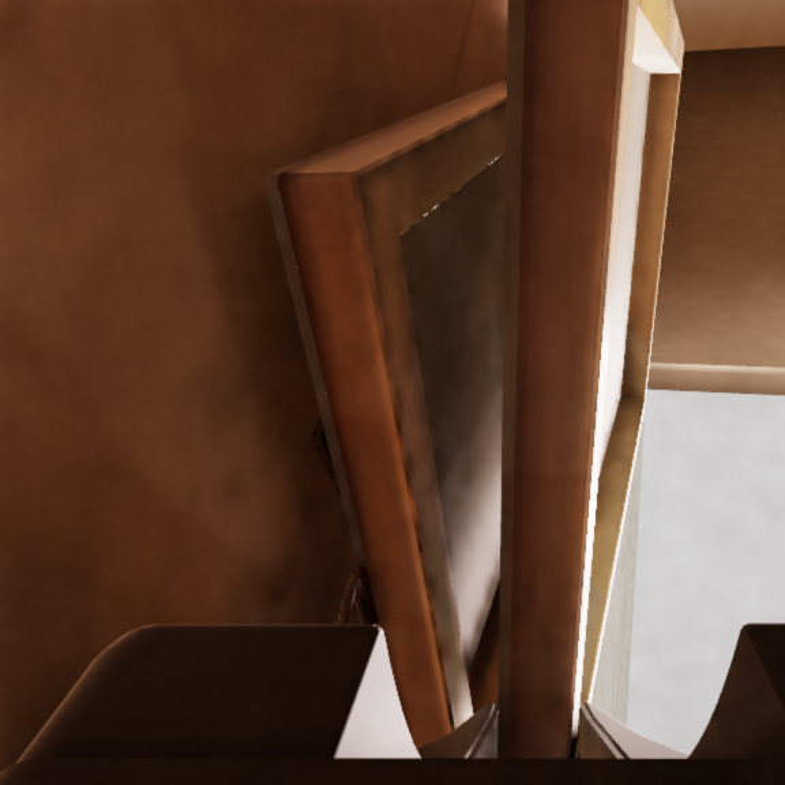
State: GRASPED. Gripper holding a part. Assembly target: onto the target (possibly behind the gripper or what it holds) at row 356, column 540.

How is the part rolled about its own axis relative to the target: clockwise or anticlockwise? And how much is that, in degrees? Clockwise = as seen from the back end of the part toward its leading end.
clockwise, 6 deg
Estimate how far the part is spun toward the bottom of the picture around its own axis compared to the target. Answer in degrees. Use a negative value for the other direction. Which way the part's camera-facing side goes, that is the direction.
-6
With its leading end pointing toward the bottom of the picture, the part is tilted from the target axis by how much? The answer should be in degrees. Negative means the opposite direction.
-4
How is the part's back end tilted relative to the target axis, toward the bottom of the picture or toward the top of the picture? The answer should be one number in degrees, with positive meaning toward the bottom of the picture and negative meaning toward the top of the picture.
4
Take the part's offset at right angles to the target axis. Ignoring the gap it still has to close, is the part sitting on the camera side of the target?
Yes
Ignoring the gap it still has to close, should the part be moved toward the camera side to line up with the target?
No
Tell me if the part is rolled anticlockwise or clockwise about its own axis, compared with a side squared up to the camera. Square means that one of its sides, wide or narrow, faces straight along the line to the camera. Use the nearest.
anticlockwise
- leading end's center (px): (596, 336)
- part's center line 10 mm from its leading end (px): (629, 339)
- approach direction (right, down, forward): [-0.98, -0.05, 0.21]
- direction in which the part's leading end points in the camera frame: [-0.97, -0.12, 0.21]
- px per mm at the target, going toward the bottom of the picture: 3.0
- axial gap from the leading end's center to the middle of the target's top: 19.3 mm
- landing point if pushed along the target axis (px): (534, 334)
